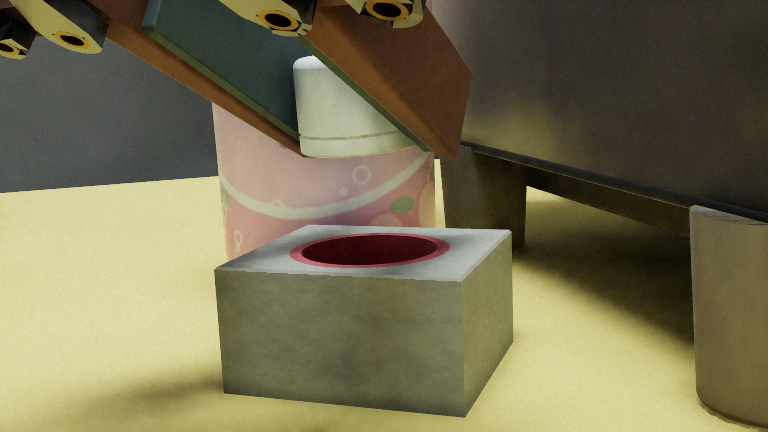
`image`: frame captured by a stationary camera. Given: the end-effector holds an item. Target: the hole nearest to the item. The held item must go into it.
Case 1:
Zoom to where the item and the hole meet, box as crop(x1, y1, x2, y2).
crop(230, 70, 500, 340)
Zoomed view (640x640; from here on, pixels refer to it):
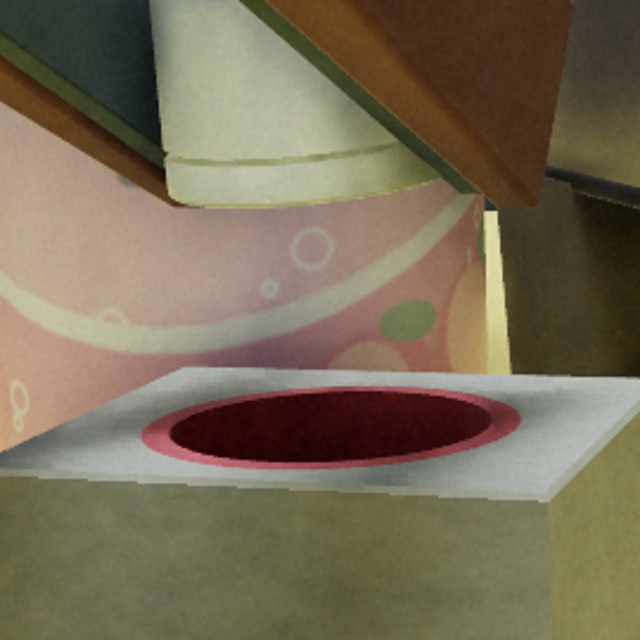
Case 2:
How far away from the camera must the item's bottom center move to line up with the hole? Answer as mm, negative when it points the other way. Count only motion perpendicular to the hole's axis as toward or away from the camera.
1.6
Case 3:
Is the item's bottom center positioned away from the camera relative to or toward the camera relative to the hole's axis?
toward
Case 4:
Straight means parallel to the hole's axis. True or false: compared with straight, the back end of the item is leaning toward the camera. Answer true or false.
true
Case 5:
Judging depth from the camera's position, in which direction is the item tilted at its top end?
Toward the camera's position
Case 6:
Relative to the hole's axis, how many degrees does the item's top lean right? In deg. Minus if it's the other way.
-3
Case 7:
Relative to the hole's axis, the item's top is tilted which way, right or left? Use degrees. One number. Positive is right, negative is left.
-3
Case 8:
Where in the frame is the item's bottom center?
x=311, y=181
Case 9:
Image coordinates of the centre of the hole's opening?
x=331, y=424
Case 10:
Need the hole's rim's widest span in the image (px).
324 px
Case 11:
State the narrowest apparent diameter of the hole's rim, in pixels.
70 px
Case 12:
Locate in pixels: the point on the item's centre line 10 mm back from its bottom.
x=300, y=73
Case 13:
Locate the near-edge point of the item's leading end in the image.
x=313, y=205
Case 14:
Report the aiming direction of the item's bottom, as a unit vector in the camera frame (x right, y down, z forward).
[0.10, 0.97, 0.23]
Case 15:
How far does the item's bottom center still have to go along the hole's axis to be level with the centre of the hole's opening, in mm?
23.3 mm
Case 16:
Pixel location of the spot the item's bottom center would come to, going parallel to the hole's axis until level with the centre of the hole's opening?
x=323, y=428
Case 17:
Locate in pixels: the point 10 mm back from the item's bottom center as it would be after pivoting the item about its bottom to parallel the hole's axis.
x=306, y=72
